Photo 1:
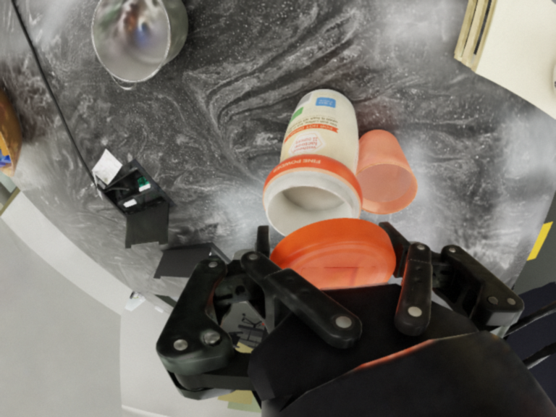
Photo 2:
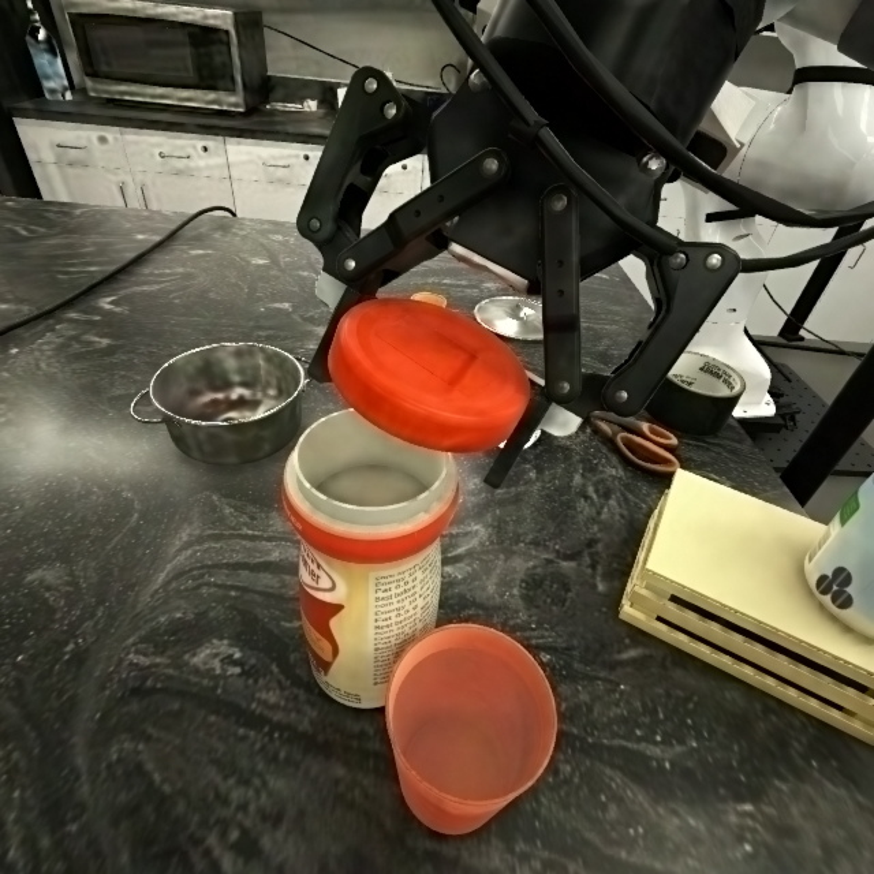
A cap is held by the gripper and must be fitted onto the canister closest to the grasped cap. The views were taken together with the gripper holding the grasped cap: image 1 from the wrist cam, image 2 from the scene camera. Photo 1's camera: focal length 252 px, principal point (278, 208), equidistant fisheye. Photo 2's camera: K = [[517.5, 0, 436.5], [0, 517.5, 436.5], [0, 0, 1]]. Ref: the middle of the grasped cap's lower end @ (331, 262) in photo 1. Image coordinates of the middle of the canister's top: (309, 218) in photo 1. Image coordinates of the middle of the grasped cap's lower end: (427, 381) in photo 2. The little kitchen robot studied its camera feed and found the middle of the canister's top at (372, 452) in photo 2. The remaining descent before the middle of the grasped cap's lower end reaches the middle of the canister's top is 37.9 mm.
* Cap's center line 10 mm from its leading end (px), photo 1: (334, 276)
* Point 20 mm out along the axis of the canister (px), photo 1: (305, 240)
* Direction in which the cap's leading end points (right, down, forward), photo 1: [-0.03, -0.67, 0.74]
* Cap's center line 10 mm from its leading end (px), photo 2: (436, 360)
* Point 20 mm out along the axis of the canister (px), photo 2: (373, 414)
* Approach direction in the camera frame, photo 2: [-0.09, 0.77, 0.63]
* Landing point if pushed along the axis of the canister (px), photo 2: (419, 457)
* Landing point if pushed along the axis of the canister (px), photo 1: (336, 214)
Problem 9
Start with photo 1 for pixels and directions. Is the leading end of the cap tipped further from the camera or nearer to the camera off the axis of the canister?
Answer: Further
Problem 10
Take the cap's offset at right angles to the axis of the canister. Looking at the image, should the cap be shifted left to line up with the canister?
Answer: Yes
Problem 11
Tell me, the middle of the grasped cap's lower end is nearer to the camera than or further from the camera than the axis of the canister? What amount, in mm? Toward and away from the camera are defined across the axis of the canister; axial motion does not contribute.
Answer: Nearer, 7 mm
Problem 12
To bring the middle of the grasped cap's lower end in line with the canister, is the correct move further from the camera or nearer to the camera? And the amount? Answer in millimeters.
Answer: Further, 7 mm
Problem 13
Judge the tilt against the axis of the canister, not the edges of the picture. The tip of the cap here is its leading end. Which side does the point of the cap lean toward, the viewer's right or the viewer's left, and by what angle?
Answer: The viewer's left, 14°
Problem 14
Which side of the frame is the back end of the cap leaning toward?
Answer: Right
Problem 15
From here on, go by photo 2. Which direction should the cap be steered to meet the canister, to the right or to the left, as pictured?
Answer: It should be steered to the left.
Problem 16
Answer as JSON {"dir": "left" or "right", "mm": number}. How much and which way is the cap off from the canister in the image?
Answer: {"dir": "right", "mm": 20}
